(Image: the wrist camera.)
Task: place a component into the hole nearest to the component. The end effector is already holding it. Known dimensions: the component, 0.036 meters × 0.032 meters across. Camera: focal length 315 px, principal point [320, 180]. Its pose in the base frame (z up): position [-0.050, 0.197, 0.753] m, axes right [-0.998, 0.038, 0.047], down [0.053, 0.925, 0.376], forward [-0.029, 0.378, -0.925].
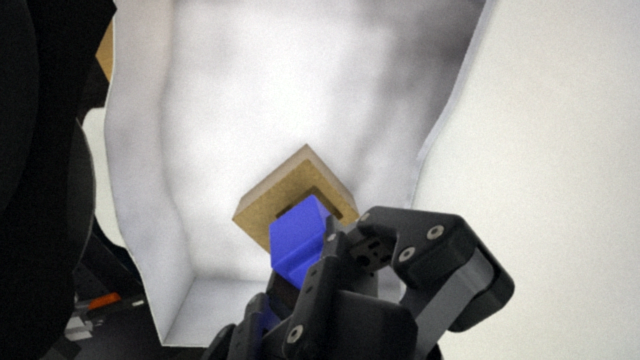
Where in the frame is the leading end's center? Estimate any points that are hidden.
[304, 224]

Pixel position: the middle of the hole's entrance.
[309, 216]

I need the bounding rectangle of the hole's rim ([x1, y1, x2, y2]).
[274, 184, 344, 245]

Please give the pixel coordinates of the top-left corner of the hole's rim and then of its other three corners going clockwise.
[274, 216], [314, 184], [344, 216], [304, 245]

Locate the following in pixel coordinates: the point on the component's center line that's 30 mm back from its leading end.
[311, 254]

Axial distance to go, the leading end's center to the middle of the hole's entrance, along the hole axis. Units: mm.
15 mm

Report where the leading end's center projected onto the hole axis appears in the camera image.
[309, 227]

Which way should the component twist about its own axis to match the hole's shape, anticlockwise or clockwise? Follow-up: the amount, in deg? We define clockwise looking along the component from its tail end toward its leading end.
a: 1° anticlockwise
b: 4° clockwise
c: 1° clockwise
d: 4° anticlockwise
d

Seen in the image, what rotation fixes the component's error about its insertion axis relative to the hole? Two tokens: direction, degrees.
anticlockwise 4

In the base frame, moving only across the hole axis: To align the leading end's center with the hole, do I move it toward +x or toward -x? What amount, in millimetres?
-x, 3 mm

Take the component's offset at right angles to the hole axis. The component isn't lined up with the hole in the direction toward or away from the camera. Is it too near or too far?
Too near

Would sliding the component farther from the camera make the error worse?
No

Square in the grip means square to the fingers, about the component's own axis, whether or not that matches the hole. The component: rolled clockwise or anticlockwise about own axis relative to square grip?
clockwise

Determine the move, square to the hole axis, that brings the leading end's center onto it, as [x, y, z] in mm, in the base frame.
[-3.2, 2.6, 0.0]

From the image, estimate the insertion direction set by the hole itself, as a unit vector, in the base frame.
[0.00, 0.00, -1.00]

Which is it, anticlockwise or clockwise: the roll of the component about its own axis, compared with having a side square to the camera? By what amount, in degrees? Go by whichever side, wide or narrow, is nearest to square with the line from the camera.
anticlockwise, 27°

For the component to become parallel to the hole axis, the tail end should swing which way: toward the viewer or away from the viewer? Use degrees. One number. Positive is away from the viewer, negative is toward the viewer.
-5

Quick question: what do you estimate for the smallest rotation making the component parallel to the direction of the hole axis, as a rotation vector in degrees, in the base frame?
[5, 7, 0]
